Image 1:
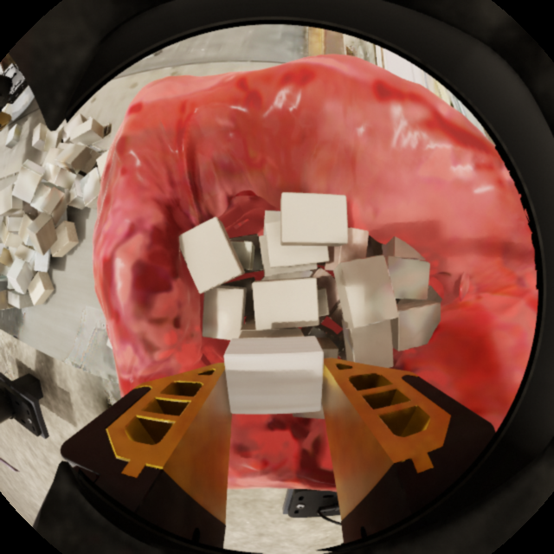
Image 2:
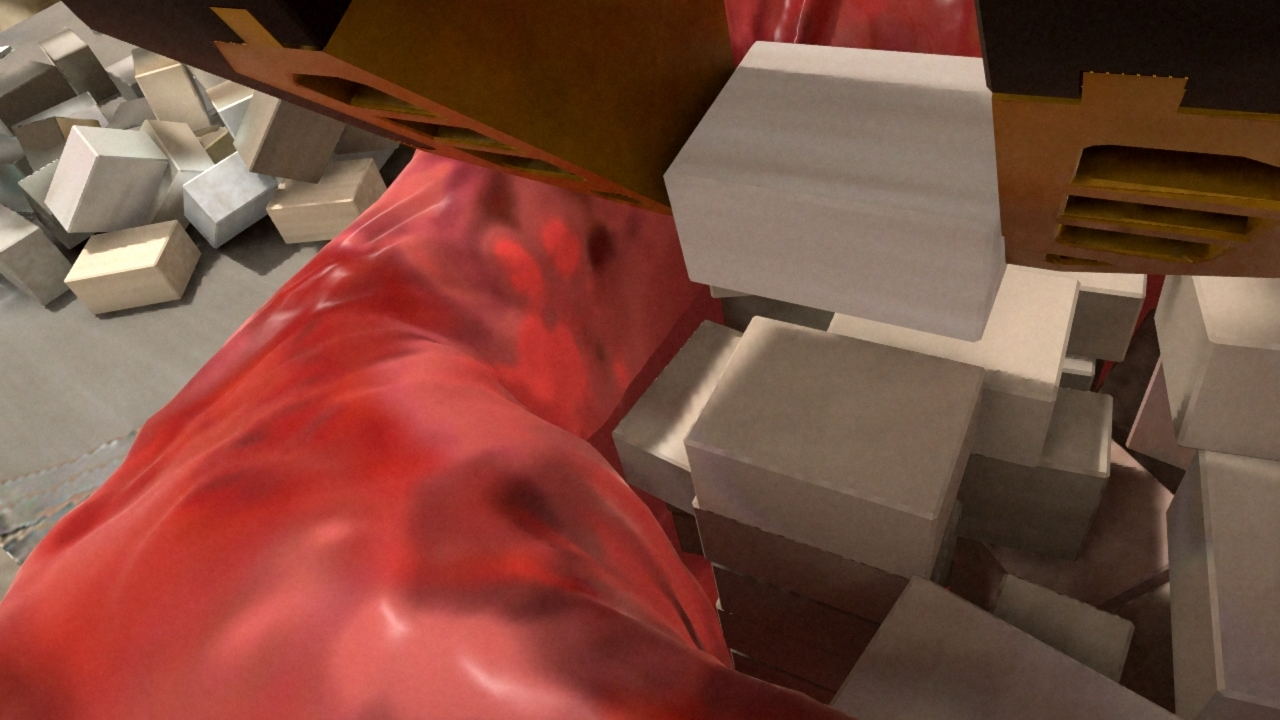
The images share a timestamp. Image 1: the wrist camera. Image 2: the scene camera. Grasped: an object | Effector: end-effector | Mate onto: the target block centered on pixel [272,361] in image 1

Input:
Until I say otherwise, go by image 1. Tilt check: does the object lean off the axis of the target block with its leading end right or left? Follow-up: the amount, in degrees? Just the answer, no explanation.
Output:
Right, 1°
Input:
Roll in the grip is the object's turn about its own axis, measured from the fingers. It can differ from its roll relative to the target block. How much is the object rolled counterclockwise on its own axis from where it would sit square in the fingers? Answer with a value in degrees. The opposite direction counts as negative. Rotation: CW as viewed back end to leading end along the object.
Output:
-1
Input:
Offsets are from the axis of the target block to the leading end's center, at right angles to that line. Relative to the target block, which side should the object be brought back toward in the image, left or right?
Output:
Left
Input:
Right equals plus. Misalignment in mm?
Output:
0.9 mm
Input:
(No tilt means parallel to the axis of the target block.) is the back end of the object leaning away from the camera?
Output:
yes
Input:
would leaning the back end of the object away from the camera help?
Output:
no
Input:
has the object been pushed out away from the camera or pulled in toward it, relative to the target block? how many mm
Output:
pulled in toward the camera, 7.5 mm
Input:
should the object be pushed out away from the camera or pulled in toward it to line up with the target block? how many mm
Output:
pushed out away from the camera, 7.5 mm
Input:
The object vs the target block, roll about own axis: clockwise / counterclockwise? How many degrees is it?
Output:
Clockwise, 1°
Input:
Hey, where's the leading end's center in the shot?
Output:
(274, 365)
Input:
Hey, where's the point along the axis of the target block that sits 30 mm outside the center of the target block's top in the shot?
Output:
(273, 386)
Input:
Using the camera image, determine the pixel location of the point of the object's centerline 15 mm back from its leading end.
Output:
(274, 383)
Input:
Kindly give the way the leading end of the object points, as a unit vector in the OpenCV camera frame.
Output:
[-0.02, -0.10, 0.99]
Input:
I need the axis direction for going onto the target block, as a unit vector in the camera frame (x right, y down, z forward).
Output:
[-0.03, -0.03, 1.00]
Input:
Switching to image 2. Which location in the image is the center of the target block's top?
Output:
(834, 402)
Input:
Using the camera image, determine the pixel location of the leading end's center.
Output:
(859, 235)
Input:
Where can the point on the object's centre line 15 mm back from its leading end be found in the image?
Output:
(856, 137)
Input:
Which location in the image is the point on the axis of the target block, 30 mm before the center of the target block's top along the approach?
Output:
(831, 238)
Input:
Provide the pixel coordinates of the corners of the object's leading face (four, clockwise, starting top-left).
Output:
(768, 149), (1036, 185), (979, 347), (687, 283)
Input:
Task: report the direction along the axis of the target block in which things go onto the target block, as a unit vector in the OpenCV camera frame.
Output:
[0.17, 0.67, 0.72]
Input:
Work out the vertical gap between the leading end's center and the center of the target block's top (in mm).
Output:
24.7 mm
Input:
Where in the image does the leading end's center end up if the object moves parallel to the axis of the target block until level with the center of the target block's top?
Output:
(857, 367)
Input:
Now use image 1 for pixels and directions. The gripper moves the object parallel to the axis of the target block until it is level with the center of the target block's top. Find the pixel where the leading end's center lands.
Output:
(273, 348)
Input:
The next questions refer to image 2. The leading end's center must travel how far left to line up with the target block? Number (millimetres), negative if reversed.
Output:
3.3
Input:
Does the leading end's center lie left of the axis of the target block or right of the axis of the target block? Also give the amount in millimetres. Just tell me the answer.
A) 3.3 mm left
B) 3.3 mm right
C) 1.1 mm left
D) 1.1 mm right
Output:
B
